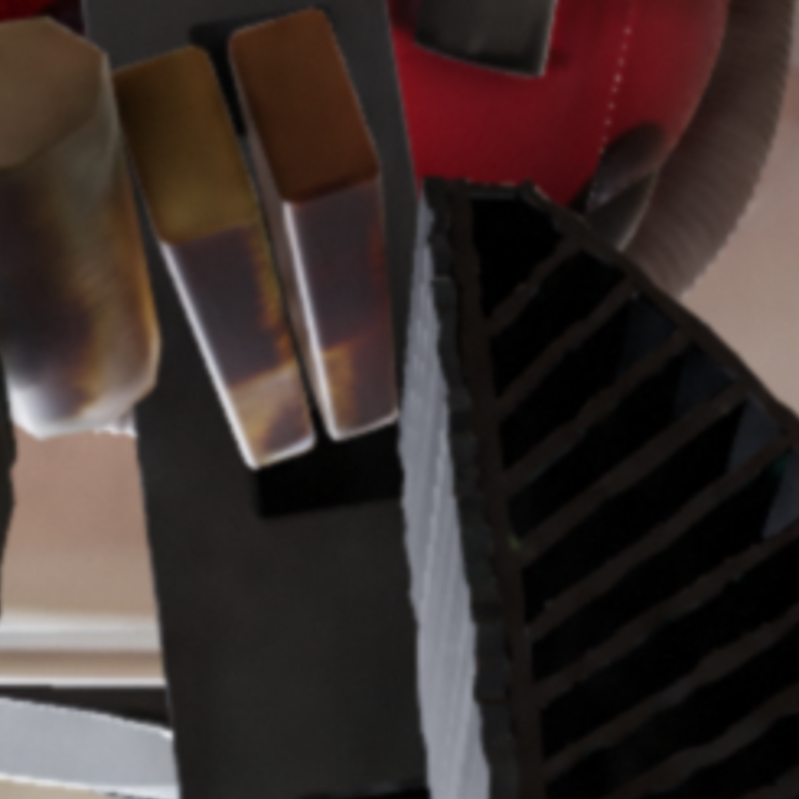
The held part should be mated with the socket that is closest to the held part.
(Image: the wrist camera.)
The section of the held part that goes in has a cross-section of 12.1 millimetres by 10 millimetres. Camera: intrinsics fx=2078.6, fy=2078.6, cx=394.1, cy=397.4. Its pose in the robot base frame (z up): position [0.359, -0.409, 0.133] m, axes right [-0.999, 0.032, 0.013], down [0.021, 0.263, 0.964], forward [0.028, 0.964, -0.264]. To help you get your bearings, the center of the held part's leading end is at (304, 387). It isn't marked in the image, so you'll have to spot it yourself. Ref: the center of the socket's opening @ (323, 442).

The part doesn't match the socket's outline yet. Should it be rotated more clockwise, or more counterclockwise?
It should be rotated more clockwise.
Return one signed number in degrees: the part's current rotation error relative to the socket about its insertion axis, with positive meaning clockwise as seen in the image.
-10
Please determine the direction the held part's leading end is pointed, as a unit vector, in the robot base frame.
[0.02, 1.00, -0.01]
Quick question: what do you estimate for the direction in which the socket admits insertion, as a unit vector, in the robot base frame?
[0.00, 1.00, 0.00]
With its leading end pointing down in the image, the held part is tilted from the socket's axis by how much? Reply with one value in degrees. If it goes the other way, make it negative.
-1
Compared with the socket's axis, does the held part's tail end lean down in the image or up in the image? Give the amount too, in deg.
down, 1 deg
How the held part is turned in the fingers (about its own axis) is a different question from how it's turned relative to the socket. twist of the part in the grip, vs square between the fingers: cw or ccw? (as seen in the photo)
ccw
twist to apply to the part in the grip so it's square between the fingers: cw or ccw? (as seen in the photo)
cw
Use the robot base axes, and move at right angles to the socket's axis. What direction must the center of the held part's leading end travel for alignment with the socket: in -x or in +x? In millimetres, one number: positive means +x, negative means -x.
-0.2
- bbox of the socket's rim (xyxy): [236, 367, 411, 519]
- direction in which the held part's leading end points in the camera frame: [0.01, 0.25, 0.97]
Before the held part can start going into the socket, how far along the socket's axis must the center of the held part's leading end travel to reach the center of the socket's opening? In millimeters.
Unclear from nearly end-on: about 3 to 22 mm. A look from the side would settle it.
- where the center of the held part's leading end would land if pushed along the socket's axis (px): (320, 444)
